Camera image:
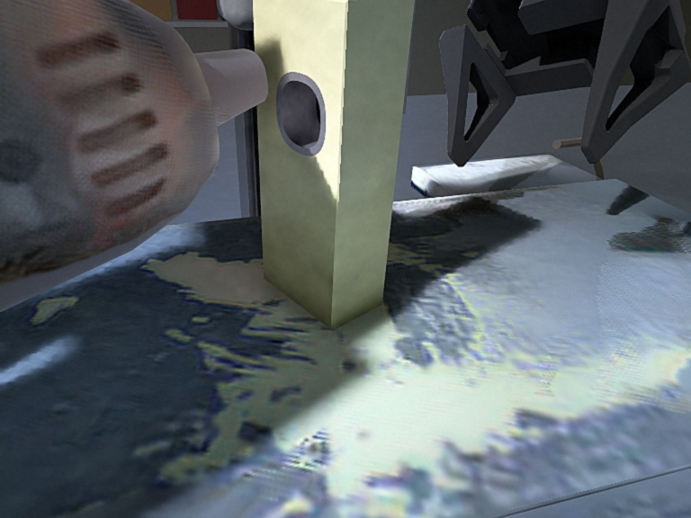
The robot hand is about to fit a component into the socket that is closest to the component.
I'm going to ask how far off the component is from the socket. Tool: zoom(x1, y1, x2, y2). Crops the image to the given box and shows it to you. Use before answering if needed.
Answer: zoom(0, 0, 430, 430)
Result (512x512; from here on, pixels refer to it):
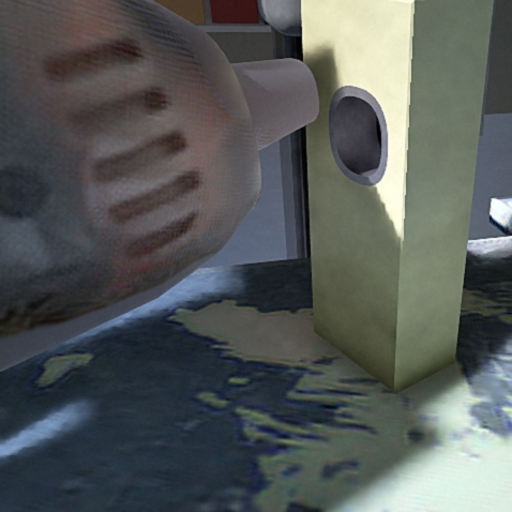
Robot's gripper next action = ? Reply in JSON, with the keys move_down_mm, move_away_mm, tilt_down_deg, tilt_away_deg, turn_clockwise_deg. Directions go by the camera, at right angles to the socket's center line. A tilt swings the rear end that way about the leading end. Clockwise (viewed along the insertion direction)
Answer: {"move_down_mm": 13.8, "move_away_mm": -7.1, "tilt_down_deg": -8, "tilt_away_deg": 3, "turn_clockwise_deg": 0}
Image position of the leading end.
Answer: [298, 90]
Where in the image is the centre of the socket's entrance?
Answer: [357, 136]
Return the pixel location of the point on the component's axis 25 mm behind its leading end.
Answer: [216, 115]
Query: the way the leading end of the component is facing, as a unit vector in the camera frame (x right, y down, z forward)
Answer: [0.68, -0.45, 0.58]
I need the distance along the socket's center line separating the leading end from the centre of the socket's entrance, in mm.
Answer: 11
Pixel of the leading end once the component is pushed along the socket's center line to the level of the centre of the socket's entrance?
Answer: [333, 86]
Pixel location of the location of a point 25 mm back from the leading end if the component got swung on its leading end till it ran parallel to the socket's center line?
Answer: [209, 101]
